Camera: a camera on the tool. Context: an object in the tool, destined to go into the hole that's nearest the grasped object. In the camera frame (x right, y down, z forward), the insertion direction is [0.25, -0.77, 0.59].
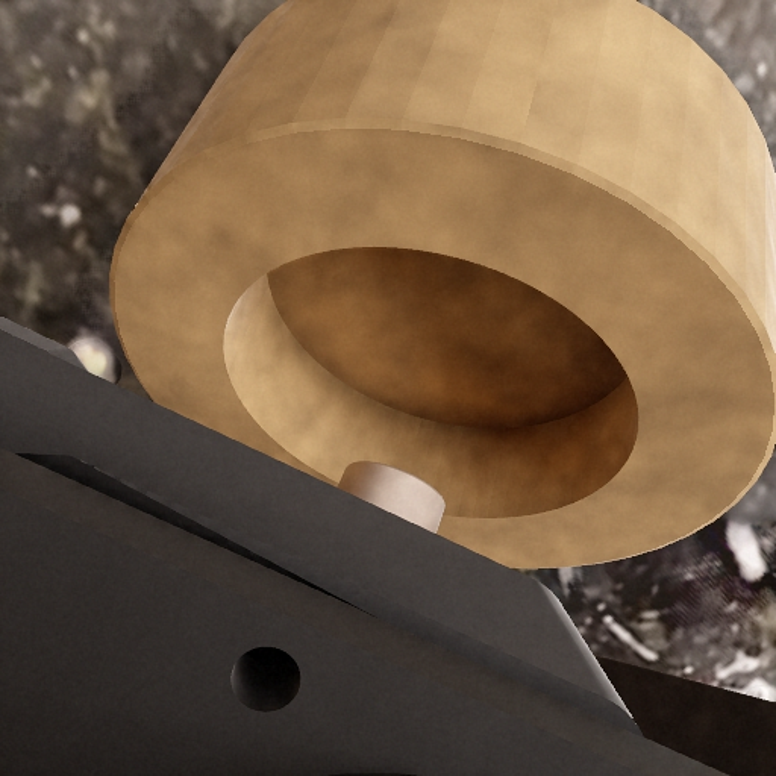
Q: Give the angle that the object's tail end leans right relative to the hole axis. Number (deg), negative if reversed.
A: -5
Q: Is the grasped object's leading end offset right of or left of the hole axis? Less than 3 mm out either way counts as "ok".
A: ok
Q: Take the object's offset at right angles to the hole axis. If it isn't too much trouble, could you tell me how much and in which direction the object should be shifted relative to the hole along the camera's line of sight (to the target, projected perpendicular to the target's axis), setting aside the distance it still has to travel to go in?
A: 11.9 mm toward the camera
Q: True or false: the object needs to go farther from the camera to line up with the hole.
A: False
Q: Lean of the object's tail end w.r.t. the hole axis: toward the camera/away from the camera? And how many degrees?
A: Away, 10°
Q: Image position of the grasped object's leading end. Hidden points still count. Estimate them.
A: (395,486)
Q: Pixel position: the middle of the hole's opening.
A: (422,405)
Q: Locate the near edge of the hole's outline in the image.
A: (464,259)
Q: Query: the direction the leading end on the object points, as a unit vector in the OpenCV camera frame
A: [0.36, -0.83, 0.43]
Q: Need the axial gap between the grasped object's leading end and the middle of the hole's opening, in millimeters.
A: 10.4 mm
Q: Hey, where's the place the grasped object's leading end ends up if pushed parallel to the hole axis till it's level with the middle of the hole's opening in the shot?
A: (409,440)
